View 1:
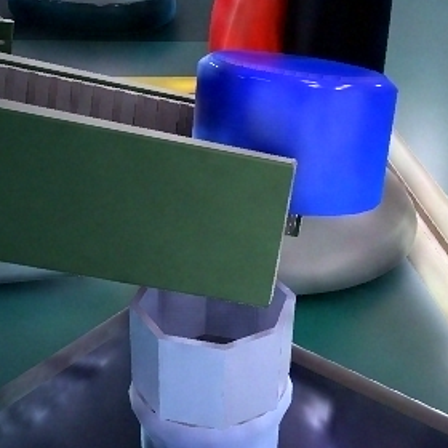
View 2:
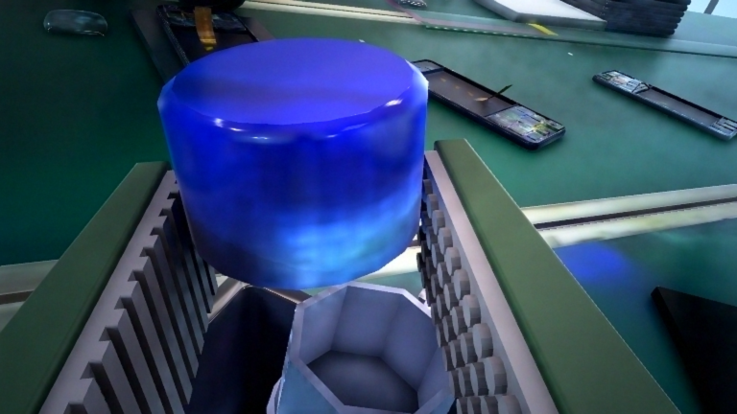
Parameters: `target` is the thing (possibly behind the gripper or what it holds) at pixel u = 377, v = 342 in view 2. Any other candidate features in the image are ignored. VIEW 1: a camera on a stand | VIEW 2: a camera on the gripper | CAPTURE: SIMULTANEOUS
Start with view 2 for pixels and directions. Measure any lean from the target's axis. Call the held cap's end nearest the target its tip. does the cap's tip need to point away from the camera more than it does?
no
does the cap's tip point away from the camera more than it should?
yes
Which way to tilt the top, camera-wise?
Away from the camera.
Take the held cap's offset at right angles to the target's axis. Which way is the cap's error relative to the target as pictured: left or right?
Left
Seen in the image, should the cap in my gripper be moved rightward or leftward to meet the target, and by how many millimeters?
Rightward, 15.7 mm
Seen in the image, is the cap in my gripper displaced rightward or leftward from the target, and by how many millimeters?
Leftward, 15.7 mm
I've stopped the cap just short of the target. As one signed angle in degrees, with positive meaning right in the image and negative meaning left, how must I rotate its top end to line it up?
13°
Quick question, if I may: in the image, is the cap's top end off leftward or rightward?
It is off 13° leftward.
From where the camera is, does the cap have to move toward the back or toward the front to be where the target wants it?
front
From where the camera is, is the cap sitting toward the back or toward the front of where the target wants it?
back
